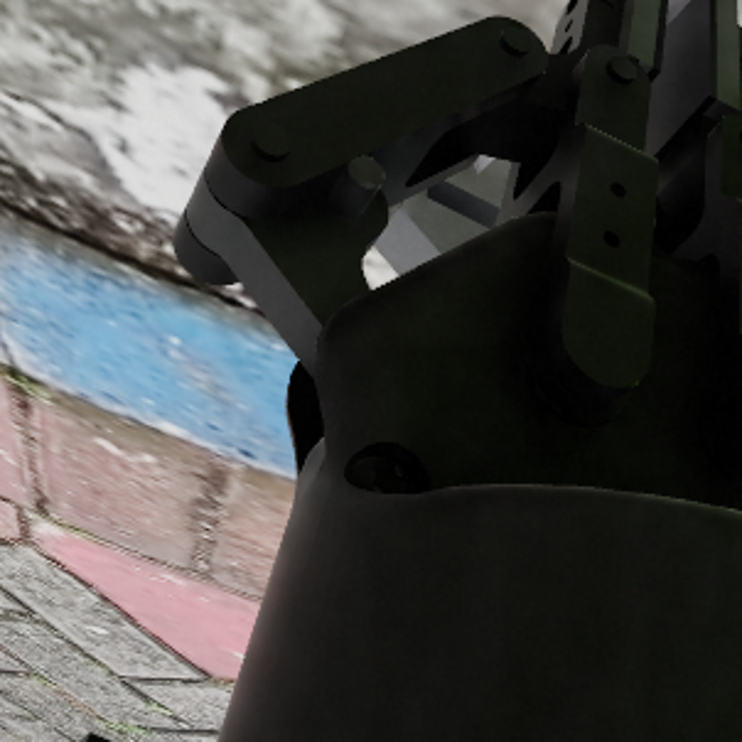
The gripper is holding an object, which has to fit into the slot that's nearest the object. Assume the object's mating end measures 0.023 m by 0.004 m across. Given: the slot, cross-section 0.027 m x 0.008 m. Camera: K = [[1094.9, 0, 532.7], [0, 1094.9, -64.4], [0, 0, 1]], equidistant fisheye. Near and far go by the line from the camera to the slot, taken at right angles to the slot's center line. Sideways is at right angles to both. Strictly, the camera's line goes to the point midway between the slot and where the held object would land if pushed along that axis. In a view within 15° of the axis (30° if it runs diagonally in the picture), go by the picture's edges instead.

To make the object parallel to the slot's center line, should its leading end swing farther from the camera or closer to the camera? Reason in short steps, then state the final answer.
Leading end at (499, 182)
10 mm back along its center line: (517, 162)
If it were straight, that would be at (519, 160)
The difference has a component of 2.7 px closer to the camera
At about 2.87 px/mm, that's 2.7 / 2.87 = 0.9 mm
Its tail end leans asin(0.9 / 10) = 5° that way, so its leading end points farther from the camera
Final answer: closer
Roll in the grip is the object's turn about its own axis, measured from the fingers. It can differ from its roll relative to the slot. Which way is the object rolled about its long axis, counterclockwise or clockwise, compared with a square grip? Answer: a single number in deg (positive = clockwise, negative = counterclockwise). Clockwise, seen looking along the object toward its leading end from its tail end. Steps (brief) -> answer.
Across its leading end, its midline runs from (474, 165) to (524, 198)
Square in the fingers, that would run from (472, 169) to (526, 195)
So it's rolled about 10° clockwise
Final answer: 10
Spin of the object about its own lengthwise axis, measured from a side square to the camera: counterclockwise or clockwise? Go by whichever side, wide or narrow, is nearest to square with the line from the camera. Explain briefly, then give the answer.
Across its leading end, its midline runs from (474, 165) to (524, 198)
Square to the camera, that would run from (477, 162) to (522, 202)
So it's rolled about 10° counterclockwise
Final answer: counterclockwise
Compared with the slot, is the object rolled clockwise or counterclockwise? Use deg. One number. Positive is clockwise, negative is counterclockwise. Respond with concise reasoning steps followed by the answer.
Across its leading end, its midline runs from (474, 165) to (524, 198)
Matched to the slot, that would run from (472, 169) to (526, 194)
So it's rolled about 11° clockwise
Final answer: 11
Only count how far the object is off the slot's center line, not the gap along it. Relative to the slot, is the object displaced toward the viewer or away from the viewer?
Toward the viewer
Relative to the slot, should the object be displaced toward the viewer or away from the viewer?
Away from the viewer
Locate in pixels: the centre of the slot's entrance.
(475, 208)
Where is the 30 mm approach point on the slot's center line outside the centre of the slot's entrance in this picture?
(534, 144)
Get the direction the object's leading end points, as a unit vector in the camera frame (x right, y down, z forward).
[-0.45, 0.64, 0.63]
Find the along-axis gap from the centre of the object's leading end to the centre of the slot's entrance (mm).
15.1 mm
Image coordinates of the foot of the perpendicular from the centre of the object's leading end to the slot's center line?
(503, 177)
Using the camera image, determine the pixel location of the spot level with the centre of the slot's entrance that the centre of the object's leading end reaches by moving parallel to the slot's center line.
(471, 213)
